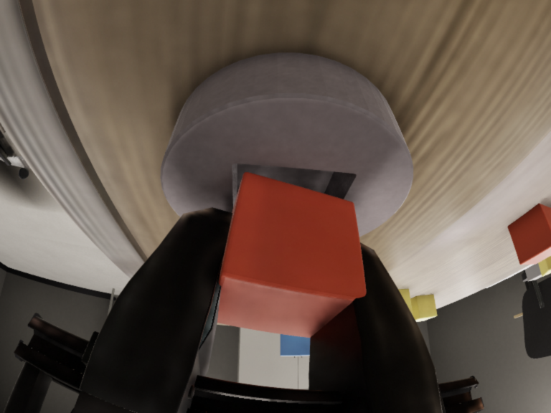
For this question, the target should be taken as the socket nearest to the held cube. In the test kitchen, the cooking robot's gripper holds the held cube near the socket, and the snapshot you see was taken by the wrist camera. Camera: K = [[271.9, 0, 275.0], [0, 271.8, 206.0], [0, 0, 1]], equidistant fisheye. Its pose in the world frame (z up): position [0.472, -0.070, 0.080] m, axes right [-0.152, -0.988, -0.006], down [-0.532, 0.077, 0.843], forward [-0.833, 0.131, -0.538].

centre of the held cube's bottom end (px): [283, 220]
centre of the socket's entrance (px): [287, 202]
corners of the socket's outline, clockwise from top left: [232, 163], [357, 174], [325, 230], [233, 225]
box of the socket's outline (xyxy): [232, 163, 357, 230]
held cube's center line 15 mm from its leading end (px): [280, 267]
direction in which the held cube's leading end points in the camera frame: [0.07, -0.73, 0.68]
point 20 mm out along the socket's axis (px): [288, 269]
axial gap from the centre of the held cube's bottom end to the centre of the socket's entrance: 5.2 mm
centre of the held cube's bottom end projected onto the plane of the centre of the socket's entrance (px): [283, 205]

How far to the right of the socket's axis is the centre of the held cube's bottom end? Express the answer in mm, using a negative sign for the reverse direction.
-1.1

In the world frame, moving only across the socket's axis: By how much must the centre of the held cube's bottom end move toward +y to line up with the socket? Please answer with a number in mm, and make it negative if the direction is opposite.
-1.3

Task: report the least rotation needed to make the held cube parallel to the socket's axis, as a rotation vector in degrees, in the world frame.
[2, -11, 0]

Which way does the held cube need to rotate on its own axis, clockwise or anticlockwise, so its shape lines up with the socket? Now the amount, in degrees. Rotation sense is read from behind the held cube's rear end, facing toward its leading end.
anticlockwise, 10 degrees

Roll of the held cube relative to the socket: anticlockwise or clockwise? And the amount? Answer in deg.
clockwise, 10 degrees

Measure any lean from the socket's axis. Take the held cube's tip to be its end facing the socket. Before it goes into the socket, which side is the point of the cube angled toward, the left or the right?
It's angled toward the right.

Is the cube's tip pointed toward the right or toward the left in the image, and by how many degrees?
Toward the right, 3°

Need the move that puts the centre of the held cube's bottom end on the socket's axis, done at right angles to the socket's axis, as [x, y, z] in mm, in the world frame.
[1.2, -1.3, 0.0]

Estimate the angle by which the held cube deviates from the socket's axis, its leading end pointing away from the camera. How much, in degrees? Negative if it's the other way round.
10

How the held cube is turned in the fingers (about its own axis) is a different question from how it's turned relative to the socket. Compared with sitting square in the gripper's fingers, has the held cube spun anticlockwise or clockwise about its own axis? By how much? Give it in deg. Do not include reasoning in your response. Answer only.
clockwise, 6 degrees

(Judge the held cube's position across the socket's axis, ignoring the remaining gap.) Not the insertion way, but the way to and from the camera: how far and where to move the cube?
1.3 mm closer to the camera

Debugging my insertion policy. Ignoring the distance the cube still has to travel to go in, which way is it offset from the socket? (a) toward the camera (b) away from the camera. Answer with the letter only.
b

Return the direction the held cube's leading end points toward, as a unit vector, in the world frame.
[-0.18, -0.04, -0.98]
